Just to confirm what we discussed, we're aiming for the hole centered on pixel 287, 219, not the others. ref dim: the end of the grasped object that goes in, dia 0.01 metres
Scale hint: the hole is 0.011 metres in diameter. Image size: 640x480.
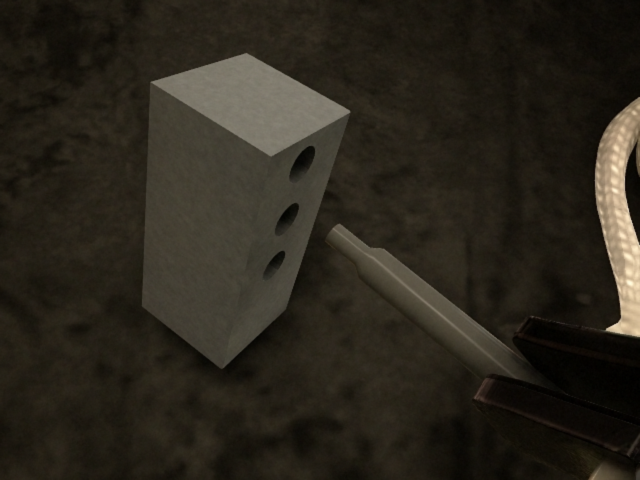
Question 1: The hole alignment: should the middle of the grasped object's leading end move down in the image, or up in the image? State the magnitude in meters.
down, 0.0038 m
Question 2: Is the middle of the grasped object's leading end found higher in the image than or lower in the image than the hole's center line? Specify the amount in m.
higher, 0.0038 m
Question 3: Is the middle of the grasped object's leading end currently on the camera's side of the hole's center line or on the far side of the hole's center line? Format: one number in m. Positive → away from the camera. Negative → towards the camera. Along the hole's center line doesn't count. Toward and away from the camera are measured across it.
-0.0071
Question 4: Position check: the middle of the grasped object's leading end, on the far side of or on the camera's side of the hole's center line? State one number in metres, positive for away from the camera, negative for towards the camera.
-0.0071
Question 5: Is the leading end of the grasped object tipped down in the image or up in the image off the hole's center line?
up
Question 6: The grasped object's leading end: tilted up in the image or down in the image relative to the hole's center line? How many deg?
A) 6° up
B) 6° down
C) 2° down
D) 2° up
A
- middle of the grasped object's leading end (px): x=332, y=232
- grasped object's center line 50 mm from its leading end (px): x=491, y=361
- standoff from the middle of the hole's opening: 0.0153 m
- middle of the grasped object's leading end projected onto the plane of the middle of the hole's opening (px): x=286, y=203
